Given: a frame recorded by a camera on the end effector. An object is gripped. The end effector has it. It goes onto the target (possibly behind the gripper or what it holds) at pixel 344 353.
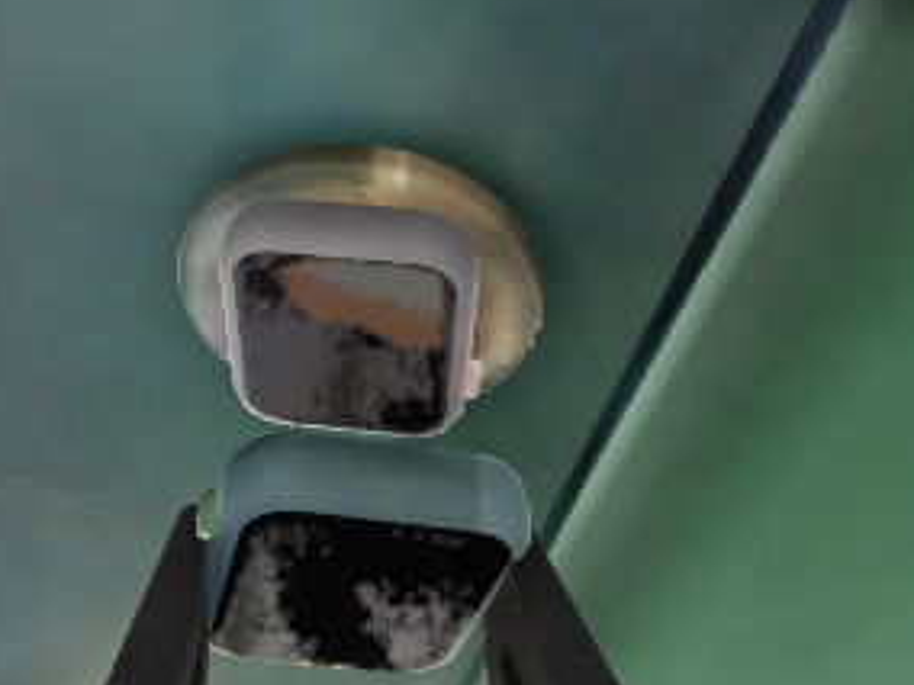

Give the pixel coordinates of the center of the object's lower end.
[351, 533]

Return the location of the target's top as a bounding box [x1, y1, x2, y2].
[226, 251, 464, 441]

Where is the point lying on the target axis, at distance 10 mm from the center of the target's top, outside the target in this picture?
[334, 408]

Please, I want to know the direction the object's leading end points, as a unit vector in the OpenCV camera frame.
[0.00, -0.66, 0.75]

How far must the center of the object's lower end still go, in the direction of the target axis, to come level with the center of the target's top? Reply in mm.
26.4 mm

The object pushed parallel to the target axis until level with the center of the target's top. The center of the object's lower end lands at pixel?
[373, 372]

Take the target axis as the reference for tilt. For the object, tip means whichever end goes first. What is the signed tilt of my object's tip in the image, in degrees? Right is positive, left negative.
-8°

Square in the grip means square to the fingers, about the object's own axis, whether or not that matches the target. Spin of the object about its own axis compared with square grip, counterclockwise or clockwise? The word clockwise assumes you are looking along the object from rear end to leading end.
clockwise

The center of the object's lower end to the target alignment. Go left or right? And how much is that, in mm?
left, 4.8 mm

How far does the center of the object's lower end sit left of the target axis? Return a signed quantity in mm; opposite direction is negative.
-4.8

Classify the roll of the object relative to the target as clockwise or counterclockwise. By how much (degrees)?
clockwise, 13°

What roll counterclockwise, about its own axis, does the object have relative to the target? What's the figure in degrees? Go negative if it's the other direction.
-13

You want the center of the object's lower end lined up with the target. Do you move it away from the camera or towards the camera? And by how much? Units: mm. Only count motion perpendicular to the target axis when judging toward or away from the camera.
towards, 3.2 mm

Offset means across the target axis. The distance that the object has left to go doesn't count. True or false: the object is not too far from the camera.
False

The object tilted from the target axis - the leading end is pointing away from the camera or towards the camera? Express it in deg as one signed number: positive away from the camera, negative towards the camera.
-1
